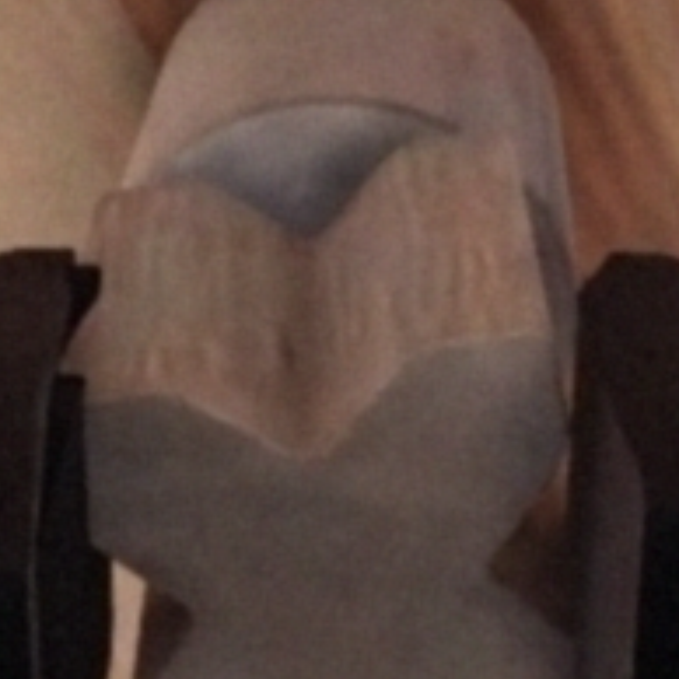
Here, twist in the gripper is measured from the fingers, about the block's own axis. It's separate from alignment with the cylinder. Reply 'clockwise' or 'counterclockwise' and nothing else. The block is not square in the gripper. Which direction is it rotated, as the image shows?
counterclockwise

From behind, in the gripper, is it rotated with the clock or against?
against

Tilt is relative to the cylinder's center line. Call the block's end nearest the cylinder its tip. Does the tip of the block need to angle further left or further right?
Further right

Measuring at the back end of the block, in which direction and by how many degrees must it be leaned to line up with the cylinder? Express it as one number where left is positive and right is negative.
+3°
